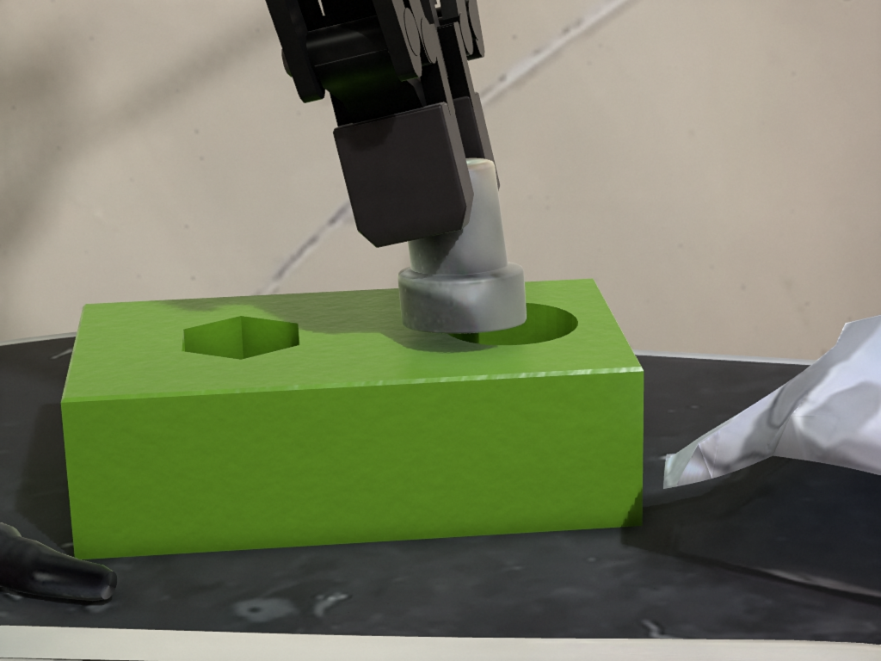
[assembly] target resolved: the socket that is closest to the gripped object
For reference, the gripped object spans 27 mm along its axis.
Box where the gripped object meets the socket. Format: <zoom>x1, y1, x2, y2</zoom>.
<zoom>290, 110, 680, 500</zoom>
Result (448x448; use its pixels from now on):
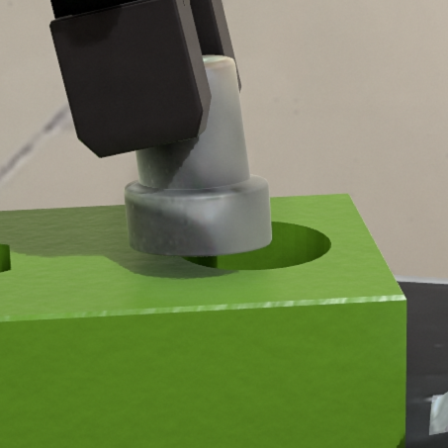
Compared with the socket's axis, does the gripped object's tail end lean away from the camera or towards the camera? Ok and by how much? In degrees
8.5° away
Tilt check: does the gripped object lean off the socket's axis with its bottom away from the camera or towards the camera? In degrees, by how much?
8.5° towards
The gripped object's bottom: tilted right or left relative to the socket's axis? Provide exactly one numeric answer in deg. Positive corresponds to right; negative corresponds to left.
1.0
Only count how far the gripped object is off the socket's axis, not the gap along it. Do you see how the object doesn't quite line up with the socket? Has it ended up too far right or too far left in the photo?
It's ended up too far left.
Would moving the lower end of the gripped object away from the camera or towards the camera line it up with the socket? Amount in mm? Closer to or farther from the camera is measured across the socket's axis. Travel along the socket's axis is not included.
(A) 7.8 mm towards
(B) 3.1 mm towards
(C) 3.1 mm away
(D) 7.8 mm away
D
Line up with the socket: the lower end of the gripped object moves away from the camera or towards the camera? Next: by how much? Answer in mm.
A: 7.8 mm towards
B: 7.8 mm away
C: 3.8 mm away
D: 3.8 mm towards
B
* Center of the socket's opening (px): [252, 244]
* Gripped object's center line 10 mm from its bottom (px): [197, 175]
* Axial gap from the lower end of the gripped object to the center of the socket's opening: 2.8 mm
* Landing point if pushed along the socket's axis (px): [200, 263]
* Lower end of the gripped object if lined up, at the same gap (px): [252, 226]
